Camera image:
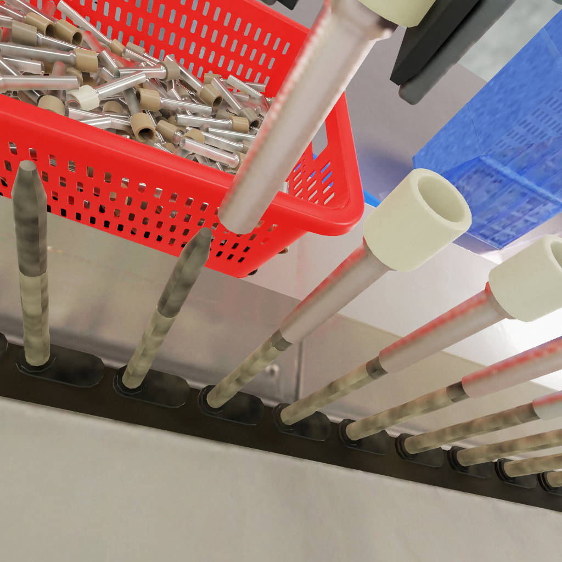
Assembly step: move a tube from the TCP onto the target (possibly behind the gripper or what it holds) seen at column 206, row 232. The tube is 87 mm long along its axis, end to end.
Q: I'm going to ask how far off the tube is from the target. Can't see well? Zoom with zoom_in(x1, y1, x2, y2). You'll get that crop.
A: zoom_in(150, 150, 280, 280)
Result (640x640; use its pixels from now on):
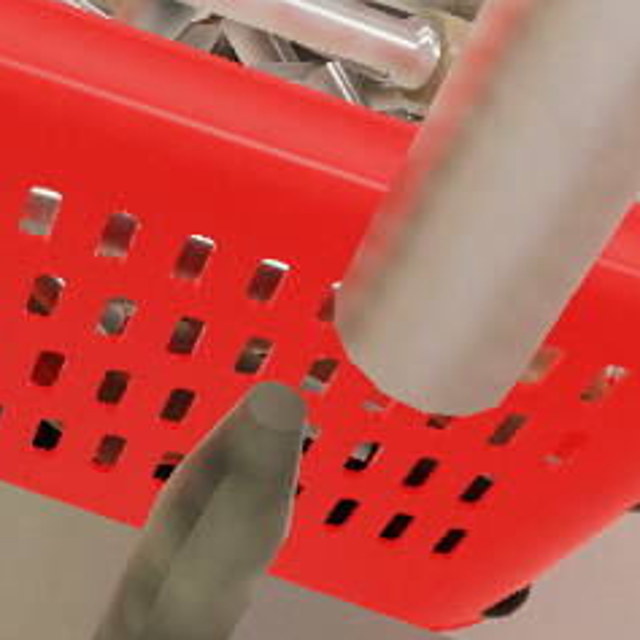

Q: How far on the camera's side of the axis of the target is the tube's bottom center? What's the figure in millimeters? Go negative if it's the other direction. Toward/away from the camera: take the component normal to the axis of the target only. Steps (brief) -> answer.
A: Bottom at (427, 336), target at (277, 406)
Gap along the axis ≈ 9.9 mm
Pushed straight on, it lands at (373, 430)
Its miss has a component of 24.4 px away from the camera
Scale that way ≈ 11.63 px/mm
Offset = 24.4 / 11.63 = 2.1 mm
So: -2.1
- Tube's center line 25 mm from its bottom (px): (603, 33)
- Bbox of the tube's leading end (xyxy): [334, 259, 517, 415]
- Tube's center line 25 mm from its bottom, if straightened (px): (600, 35)
